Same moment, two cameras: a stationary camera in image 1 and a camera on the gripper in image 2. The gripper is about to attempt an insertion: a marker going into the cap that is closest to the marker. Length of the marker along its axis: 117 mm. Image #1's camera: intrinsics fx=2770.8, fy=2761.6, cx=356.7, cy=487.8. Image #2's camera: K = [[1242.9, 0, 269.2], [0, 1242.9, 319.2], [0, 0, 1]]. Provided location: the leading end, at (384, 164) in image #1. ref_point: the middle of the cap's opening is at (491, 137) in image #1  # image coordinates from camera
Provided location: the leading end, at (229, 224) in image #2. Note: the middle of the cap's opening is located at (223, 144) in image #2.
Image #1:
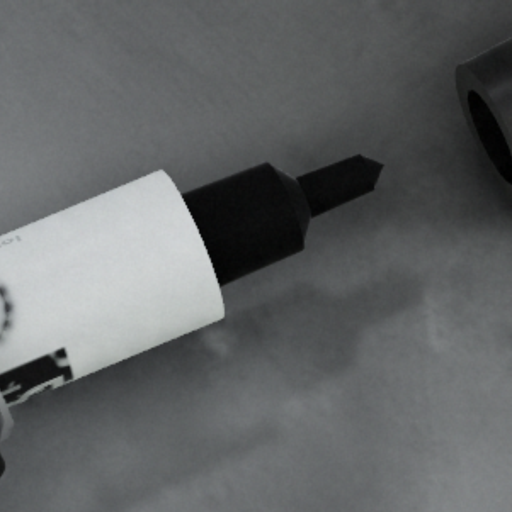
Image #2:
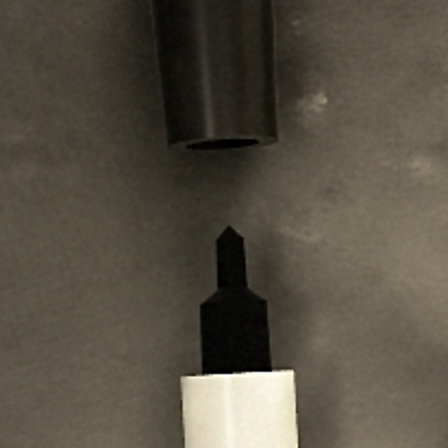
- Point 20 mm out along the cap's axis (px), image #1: (315, 221)
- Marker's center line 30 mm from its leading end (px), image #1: (106, 279)
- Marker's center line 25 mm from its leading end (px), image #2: (239, 402)
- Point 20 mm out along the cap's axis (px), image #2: (233, 283)
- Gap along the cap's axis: 11.8 mm
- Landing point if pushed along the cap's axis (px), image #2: (222, 140)
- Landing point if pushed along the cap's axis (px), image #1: (489, 114)
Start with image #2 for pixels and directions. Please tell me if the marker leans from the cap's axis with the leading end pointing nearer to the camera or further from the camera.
Further
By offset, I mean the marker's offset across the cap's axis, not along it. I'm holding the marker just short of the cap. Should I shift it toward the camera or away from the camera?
I should shift it away from the camera.
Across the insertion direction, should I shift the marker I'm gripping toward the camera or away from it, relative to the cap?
I should shift it away from the camera.
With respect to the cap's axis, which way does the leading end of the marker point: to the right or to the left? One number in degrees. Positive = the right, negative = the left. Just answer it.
1
